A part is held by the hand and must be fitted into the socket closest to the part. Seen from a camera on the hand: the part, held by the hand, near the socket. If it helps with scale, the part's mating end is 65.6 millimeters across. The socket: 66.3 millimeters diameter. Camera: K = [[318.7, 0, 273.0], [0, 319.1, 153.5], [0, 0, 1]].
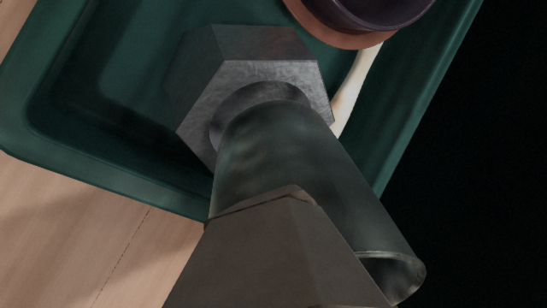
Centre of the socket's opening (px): (262, 126)
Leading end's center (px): (273, 141)
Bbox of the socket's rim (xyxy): [209, 80, 311, 164]
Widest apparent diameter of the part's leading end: 107 px
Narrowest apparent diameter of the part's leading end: 75 px
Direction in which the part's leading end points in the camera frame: [-0.17, -0.73, 0.66]

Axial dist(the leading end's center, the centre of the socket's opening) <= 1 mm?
No
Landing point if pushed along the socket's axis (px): (256, 103)

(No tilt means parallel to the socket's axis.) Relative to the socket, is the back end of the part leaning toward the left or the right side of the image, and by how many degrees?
Toward the left side, 7 degrees

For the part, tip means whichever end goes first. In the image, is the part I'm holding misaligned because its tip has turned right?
Yes

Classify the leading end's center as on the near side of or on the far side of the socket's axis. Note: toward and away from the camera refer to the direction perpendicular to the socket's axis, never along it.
Near side
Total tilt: 7°
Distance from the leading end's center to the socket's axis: 18.8 mm
